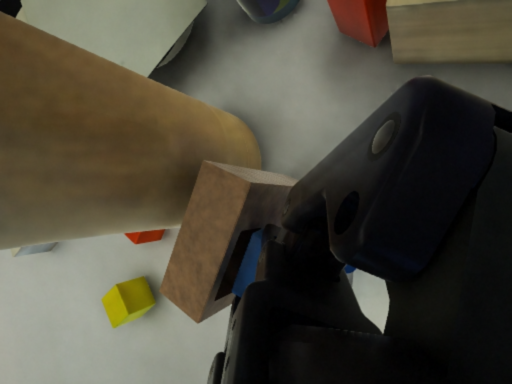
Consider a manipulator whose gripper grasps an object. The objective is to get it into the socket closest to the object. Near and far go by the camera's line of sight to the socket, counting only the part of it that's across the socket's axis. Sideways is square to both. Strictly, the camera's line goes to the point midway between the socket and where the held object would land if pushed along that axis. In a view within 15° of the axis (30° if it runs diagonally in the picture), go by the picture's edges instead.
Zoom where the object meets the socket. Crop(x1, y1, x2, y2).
crop(180, 190, 350, 360)
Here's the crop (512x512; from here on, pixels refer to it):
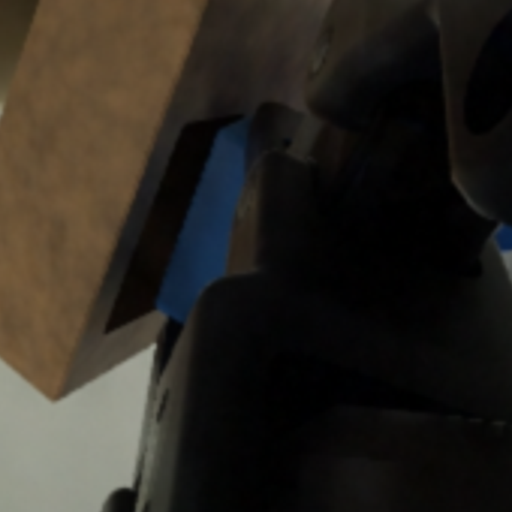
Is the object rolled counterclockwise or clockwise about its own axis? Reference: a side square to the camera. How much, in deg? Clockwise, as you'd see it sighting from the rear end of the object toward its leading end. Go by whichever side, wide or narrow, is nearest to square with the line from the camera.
29° counterclockwise
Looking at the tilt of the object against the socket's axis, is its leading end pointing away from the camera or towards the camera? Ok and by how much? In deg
4° towards
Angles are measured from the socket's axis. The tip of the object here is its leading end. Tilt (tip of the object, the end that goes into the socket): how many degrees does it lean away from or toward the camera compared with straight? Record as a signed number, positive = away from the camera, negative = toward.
-4°
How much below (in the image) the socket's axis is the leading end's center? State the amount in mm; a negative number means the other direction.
-4.6
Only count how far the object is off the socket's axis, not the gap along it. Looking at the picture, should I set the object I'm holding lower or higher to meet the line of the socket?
lower
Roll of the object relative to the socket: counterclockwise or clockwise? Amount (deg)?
5° counterclockwise
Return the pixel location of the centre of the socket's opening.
(177, 219)
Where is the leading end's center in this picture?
(207, 204)
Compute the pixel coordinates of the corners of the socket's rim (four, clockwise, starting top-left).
(182, 124), (248, 111), (173, 300), (100, 338)
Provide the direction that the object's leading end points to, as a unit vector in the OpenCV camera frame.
[-0.83, -0.41, 0.38]
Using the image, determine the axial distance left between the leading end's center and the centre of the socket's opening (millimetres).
2.3
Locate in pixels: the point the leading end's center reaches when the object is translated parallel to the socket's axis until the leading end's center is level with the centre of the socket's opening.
(196, 197)
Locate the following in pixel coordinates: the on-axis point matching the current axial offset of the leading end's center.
(188, 227)
